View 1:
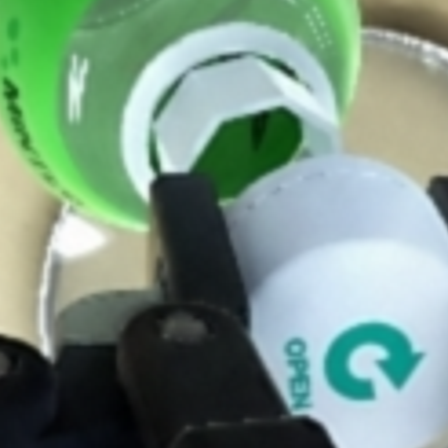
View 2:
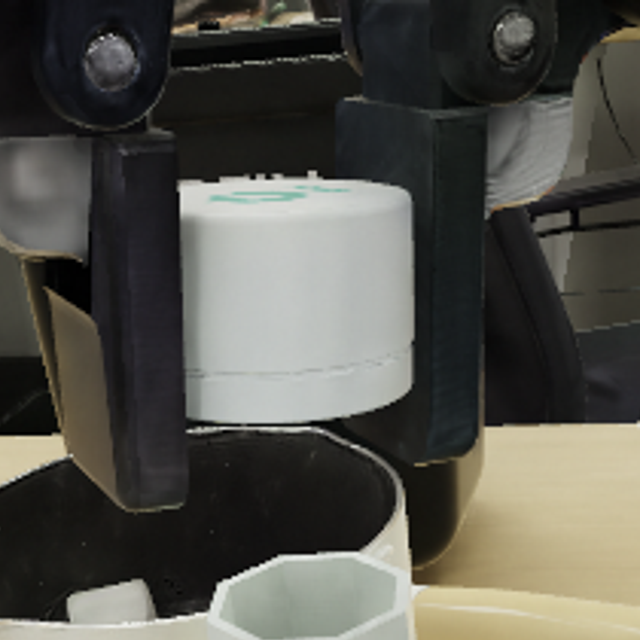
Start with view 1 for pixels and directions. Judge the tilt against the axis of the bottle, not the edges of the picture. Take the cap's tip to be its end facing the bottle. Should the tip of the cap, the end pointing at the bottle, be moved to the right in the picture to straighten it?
No
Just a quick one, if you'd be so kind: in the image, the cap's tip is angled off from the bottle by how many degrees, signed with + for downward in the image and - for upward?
-3°
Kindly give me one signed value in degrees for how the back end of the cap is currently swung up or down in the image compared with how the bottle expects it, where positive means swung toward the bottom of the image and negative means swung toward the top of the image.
+3°
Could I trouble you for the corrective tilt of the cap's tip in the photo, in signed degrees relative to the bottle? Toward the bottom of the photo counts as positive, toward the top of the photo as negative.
+3°
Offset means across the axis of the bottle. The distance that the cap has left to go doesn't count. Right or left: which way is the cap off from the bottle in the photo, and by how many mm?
Right, 0.9 mm
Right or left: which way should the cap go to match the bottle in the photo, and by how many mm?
Left, 0.9 mm
